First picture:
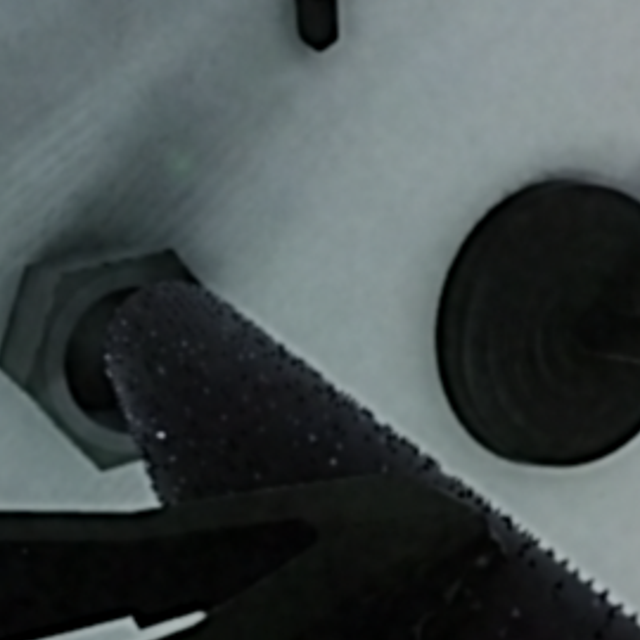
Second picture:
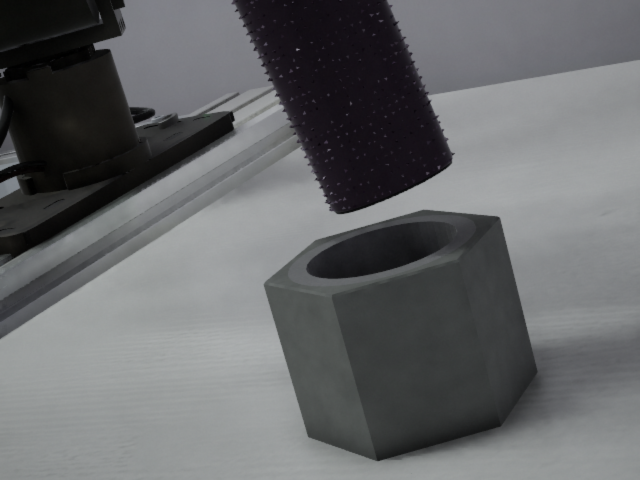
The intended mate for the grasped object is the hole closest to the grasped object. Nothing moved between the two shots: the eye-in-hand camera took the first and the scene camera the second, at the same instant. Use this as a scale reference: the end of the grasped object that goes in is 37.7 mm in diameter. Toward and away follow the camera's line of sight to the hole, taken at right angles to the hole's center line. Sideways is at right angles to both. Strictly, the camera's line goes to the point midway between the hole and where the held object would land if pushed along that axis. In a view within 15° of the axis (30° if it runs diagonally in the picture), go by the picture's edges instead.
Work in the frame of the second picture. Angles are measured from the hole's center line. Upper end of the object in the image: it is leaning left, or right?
left

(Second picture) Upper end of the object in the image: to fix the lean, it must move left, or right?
right

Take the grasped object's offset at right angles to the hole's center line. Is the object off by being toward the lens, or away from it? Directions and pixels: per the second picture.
Toward the lens, 1.3 mm.

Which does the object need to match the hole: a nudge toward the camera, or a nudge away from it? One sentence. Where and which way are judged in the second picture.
It needs a nudge away from the camera.

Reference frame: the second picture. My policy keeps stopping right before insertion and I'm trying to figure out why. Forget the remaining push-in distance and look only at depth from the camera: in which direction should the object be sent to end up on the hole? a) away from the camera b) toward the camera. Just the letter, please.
a

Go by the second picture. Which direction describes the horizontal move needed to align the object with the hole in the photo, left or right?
Left

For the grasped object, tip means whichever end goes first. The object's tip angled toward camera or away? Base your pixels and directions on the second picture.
toward

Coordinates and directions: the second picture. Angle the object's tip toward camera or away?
away
